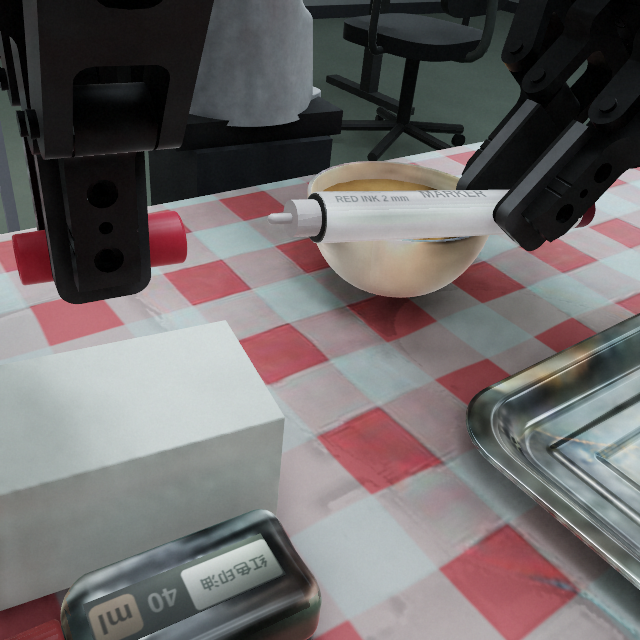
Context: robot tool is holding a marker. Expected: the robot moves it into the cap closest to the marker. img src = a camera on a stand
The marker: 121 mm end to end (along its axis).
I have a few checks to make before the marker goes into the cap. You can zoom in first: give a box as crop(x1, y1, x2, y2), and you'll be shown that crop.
crop(130, 90, 430, 390)
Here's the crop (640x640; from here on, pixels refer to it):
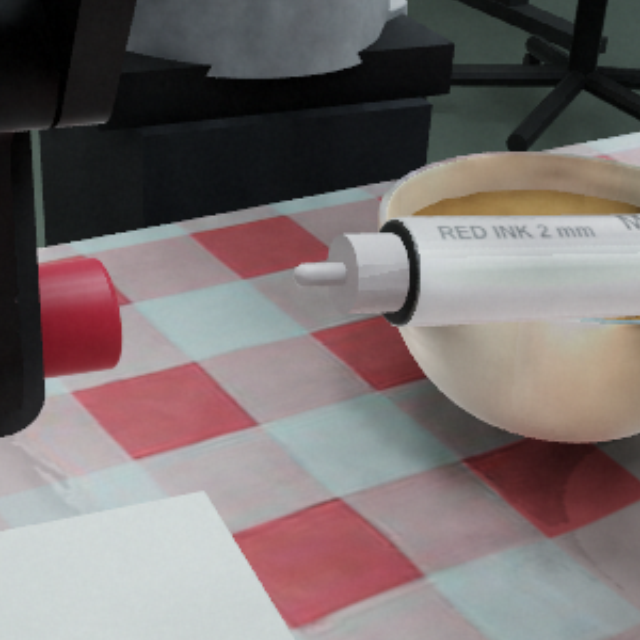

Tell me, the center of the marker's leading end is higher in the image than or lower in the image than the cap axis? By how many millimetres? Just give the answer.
1.3 mm higher

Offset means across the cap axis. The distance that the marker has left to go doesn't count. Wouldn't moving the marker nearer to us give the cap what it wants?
No

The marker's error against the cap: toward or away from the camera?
Toward
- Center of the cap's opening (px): (106, 313)
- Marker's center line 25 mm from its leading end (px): (462, 271)
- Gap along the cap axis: 24.5 mm
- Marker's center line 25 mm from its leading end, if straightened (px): (460, 252)
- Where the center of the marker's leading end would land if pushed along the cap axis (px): (111, 301)
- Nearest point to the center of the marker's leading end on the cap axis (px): (285, 287)
